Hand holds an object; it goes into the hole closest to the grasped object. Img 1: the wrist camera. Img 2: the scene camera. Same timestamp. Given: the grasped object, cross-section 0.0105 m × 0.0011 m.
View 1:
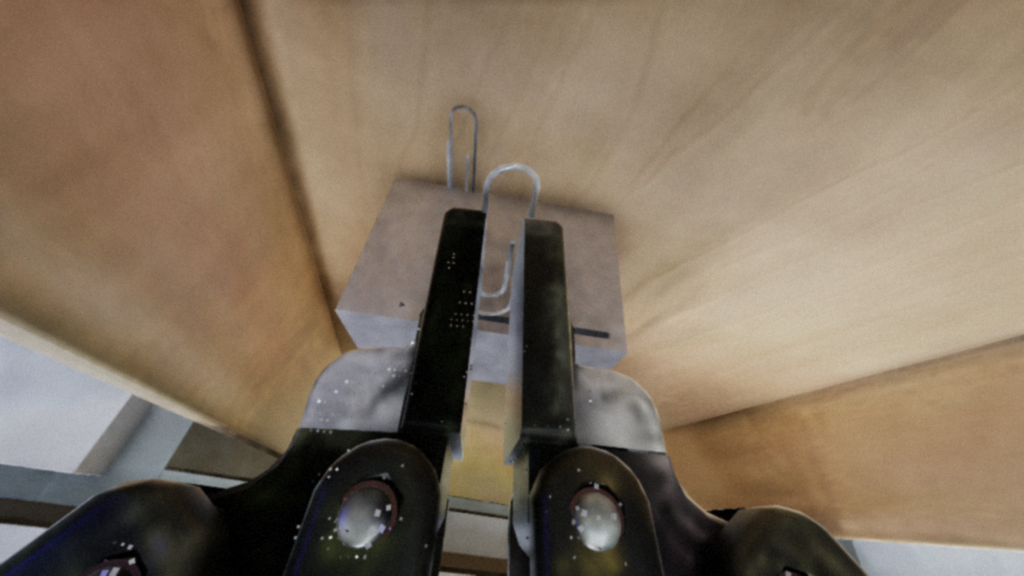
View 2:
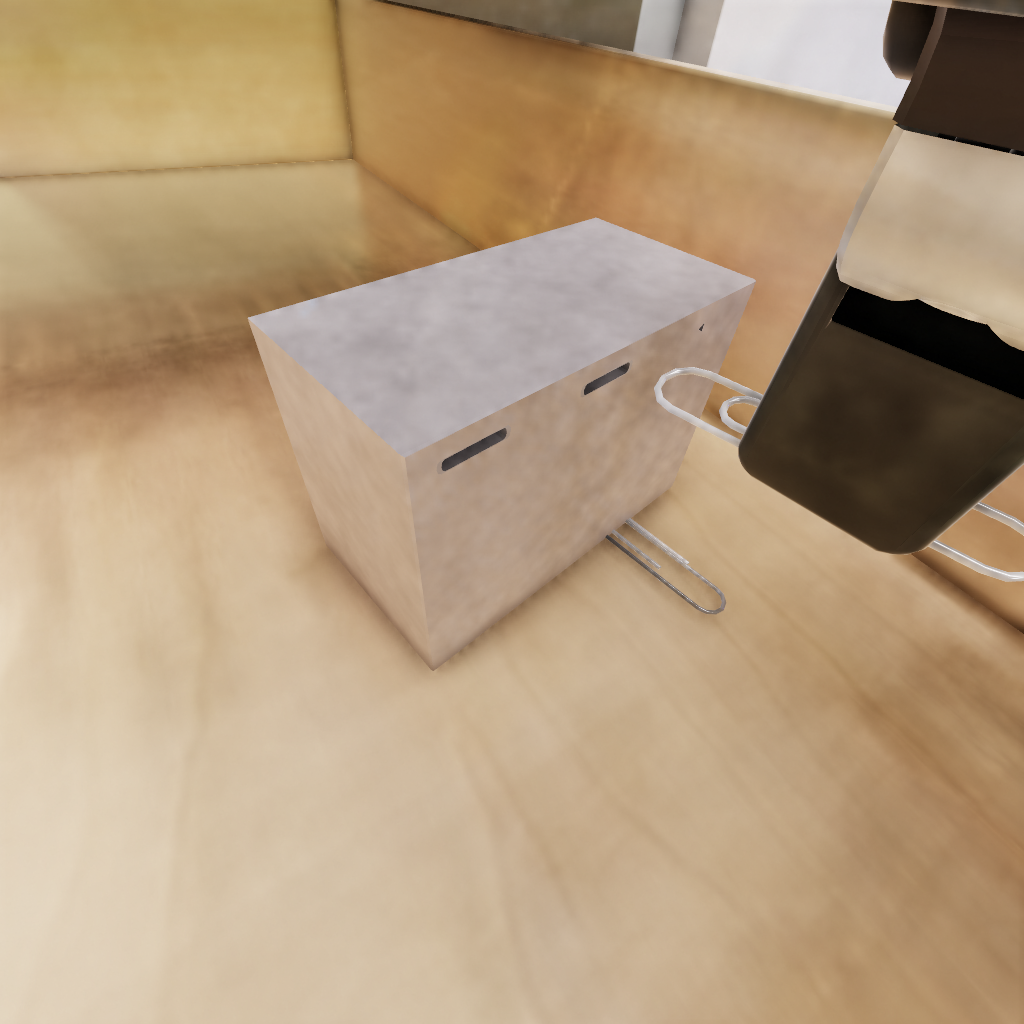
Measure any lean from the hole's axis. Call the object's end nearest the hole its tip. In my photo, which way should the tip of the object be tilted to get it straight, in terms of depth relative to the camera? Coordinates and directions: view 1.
Toward the camera
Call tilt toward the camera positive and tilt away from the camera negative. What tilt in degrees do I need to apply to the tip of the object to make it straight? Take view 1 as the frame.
+2°
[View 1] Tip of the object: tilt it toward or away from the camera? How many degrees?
Toward, 2°
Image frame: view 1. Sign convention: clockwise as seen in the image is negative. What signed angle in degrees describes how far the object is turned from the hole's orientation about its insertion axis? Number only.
12
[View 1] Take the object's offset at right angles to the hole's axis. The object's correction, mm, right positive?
1.9 mm
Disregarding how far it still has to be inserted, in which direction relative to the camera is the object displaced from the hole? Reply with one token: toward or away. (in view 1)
toward
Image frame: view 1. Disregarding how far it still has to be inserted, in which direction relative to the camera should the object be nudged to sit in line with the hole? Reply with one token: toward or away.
away
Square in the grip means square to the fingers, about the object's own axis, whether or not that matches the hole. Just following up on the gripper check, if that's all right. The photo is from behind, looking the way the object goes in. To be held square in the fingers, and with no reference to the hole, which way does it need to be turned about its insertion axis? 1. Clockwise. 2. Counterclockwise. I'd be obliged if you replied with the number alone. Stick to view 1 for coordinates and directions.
1
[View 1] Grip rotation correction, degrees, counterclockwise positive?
-8°
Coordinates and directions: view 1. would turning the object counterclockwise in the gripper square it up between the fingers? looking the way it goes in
no
